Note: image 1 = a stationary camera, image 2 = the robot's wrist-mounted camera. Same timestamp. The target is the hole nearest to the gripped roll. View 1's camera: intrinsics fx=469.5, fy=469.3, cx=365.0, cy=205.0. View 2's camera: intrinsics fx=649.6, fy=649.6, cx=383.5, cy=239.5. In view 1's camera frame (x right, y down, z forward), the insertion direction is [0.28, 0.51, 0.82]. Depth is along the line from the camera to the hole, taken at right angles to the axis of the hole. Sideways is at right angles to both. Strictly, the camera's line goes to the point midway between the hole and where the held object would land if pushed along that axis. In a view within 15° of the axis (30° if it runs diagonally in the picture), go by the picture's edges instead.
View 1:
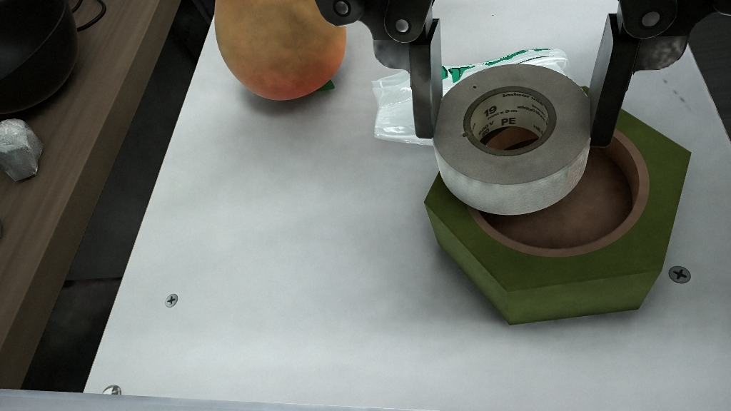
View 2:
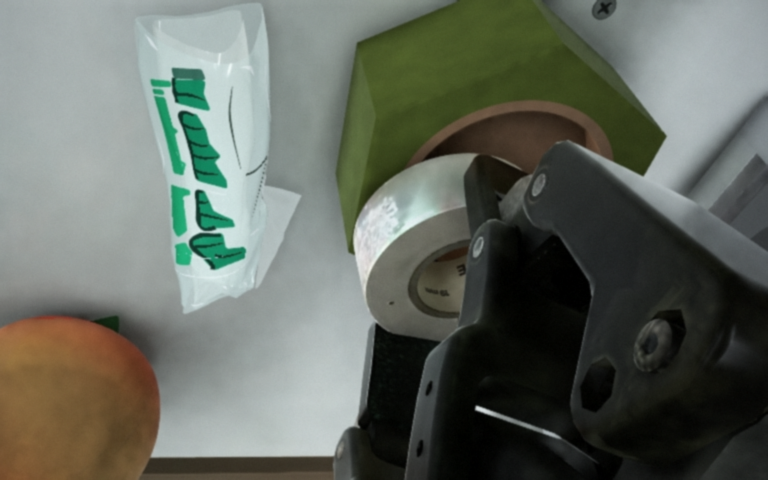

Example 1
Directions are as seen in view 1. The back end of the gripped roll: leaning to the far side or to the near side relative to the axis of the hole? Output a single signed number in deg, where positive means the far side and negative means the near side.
-1
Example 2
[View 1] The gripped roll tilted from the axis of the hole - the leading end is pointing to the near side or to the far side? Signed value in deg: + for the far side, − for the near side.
+1
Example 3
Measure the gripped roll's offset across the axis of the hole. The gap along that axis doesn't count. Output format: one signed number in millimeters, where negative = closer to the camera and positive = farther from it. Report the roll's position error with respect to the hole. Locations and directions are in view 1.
10.7
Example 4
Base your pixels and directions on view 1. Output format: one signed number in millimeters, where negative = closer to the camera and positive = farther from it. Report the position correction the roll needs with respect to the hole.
-10.7
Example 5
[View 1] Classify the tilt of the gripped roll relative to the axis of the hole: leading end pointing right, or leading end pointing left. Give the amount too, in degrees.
1° left
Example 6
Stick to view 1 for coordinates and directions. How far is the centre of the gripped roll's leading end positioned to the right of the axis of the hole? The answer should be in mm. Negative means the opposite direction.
-14.5
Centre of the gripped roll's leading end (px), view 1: (509, 153)
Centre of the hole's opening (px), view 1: (549, 177)
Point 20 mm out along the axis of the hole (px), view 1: (552, 144)
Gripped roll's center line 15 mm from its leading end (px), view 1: (508, 128)
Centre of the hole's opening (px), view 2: (502, 197)
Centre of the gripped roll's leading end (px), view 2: (447, 229)
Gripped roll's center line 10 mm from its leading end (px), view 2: (456, 254)
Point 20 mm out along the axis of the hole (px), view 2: (524, 248)
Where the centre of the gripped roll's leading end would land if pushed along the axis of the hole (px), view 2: (446, 226)
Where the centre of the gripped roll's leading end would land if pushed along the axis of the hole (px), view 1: (509, 155)
